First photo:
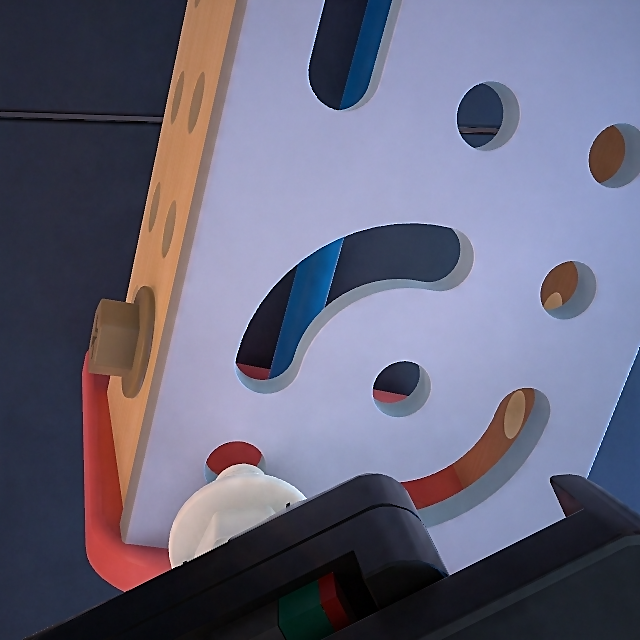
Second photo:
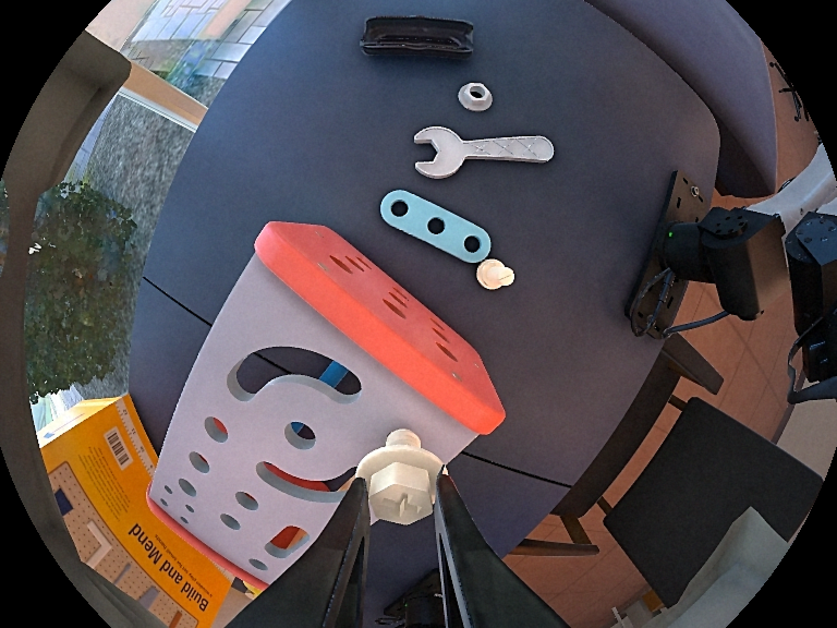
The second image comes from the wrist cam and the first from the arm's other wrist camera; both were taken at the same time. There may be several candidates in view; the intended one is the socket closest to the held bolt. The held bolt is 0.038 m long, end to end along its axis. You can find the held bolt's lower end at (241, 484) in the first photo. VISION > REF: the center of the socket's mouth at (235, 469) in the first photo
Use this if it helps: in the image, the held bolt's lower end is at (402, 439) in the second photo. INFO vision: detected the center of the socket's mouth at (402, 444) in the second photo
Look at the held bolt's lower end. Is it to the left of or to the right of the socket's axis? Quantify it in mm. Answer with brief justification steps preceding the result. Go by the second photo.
Leading end at (402, 439), socket at (402, 444)
Gap along the axis ≈ 2.0 mm
Pushed straight in, it lands at (402, 437)
Its miss has a component of 0.0 px to the right
Scale that way ≈ 2.31 px/mm
Offset = 0.0 / 2.31 = 0.0 mm
So: 0.0 mm
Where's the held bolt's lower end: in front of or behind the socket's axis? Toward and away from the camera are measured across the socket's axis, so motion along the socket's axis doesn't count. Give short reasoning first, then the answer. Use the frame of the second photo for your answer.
The second photo: leading end at (402, 439), socket at (402, 444)
The first photo: leading end at (241, 484), socket at (235, 469)
Let g be the gap along the axis, d the offset away from the second photo's camera, and s the offset to the right in the second photo
s ≈ 0.0 mm
In the second photo it looks -1.9 mm out along the axis: 0.57 g + 0.82 d = -1.9
In the first photo it looks 4.1 mm out along the axis: 0.49 g - 0.84 d + 0.22 s = 4.1
Solving: g = 2.0 mm, d = -3.7 mm
So: in front
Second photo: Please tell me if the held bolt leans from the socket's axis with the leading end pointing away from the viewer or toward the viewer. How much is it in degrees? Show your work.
Leading end at (402, 439)
30 mm back along its center line: (400, 489)
If it were straight, that would be at (399, 486)
The difference has a component of 3.3 px away from the viewer
At about 2.03 px/mm, that's 3.3 / 2.03 = 1.6 mm
Its back end leans asin(1.6 / 30) = 3° that way, so its leading end points toward the viewer
So: toward, 3 degrees
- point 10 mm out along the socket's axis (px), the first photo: (238, 489)
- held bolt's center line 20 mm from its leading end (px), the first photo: (245, 527)
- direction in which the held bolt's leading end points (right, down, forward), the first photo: [-0.15, -0.25, 0.96]
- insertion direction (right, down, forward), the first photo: [-0.19, -0.30, 0.94]
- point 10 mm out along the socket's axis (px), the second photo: (401, 457)
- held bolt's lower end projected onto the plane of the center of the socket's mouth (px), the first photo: (241, 480)
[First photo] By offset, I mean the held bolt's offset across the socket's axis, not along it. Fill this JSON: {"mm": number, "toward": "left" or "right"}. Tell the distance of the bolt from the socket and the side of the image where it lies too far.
{"mm": 0.9, "toward": "right"}
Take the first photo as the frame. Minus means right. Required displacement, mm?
0.9 mm
